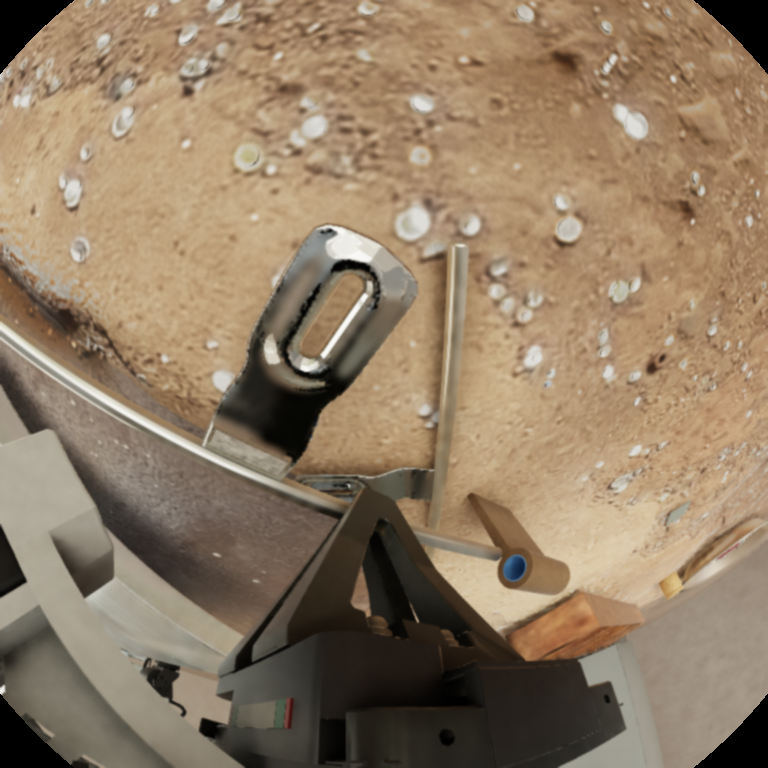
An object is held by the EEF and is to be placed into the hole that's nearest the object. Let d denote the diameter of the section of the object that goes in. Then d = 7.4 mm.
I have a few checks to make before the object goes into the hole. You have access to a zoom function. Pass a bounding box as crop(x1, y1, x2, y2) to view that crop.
crop(450, 510, 550, 610)
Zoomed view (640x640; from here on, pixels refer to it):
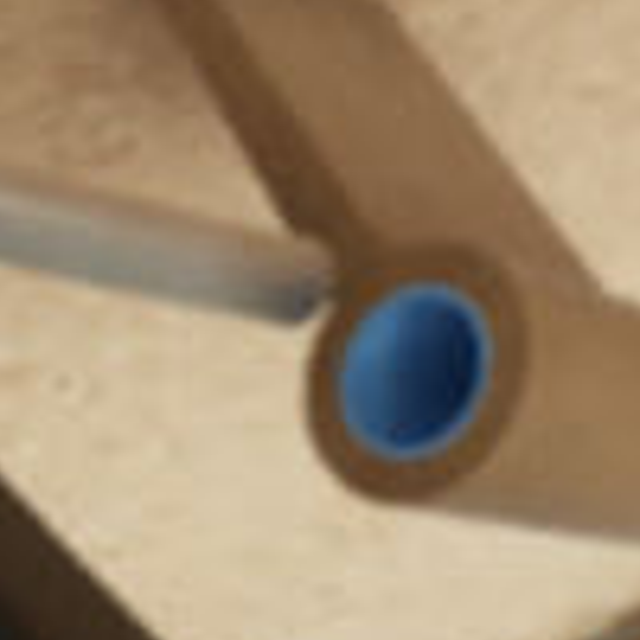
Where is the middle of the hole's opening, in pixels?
[413, 371]
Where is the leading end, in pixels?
[305, 283]
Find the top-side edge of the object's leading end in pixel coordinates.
[319, 240]
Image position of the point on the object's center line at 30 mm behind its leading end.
[48, 223]
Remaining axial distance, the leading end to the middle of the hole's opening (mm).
6.3 mm
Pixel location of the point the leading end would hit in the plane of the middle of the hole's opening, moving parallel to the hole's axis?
[349, 297]
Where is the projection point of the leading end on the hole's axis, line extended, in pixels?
[369, 359]
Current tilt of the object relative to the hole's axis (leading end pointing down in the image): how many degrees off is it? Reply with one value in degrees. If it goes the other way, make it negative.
-3
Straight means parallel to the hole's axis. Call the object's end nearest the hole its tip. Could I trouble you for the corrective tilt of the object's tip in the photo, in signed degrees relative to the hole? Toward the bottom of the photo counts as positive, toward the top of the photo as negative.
+3°
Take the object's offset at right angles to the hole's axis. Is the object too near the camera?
No
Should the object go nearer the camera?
Yes
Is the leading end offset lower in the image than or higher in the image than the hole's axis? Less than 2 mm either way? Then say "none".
Higher
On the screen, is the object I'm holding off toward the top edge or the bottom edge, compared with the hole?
top
